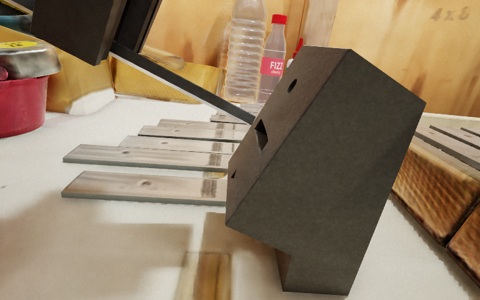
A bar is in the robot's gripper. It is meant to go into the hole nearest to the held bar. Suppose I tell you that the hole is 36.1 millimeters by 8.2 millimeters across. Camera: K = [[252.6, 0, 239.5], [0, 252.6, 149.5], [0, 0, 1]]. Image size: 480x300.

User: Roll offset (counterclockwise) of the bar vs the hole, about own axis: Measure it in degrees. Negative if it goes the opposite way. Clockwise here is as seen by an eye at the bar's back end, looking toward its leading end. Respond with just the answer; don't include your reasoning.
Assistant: +17
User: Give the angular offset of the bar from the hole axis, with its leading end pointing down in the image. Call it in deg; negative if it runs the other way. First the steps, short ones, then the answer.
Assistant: Leading end at [246, 119]
50 mm back along its center line: [158, 72]
If it were straight, that would be at [159, 69]
The difference has a component of 3.3 px down in the image
At about 2.05 px/mm, that's 3.3 / 2.05 = 1.6 mm
Its back end leans asin(1.6 / 50) = 2° that way, so its leading end points up in the image
=> -2
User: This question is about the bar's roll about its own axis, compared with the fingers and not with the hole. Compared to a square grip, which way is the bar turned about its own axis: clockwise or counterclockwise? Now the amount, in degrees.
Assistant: counterclockwise, 18 deg
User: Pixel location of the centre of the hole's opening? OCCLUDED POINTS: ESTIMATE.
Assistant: [260, 133]
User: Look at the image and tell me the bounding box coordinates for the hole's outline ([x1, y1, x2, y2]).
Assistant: [254, 117, 269, 153]
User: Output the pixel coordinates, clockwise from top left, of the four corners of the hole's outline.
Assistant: [261, 117], [269, 139], [259, 153], [254, 129]
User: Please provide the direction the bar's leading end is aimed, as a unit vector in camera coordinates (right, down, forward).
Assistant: [0.87, 0.43, 0.23]
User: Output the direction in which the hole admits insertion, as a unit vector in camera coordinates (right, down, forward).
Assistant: [0.86, 0.46, 0.22]
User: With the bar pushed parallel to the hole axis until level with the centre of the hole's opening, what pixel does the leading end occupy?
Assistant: [262, 127]
